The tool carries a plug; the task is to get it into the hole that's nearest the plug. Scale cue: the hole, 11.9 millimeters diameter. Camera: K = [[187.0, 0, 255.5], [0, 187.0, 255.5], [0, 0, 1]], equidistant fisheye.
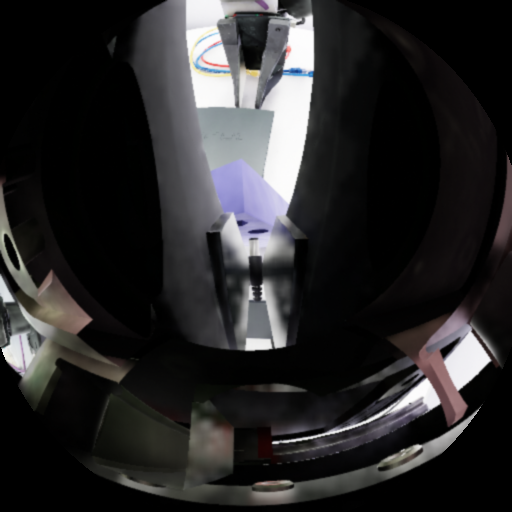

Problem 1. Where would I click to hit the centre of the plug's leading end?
x=253, y=238
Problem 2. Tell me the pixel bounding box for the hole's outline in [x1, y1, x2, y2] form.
[247, 229, 268, 233]
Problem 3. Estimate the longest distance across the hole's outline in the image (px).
21
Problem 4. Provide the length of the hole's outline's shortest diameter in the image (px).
4
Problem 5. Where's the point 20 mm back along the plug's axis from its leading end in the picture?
x=255, y=273
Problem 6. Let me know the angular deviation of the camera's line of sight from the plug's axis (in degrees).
86
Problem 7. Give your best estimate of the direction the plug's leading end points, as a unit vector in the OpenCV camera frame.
[-0.06, -1.00, -0.02]
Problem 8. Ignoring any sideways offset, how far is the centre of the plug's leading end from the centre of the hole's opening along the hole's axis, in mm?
3 mm
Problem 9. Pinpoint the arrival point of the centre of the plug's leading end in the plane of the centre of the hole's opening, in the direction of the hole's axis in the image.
x=253, y=232
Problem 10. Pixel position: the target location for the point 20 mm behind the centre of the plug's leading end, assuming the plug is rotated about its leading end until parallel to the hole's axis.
x=256, y=273
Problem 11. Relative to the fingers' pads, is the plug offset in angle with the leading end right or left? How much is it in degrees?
1° left
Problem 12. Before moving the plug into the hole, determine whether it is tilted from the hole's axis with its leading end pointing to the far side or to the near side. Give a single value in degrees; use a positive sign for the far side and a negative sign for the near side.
-6
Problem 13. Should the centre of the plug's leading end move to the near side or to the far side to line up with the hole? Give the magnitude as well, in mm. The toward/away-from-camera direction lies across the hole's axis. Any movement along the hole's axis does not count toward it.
Unclear from this view: somewhere between 4 mm to the near side and 8 mm to the far side. A closer look or another angle would help.
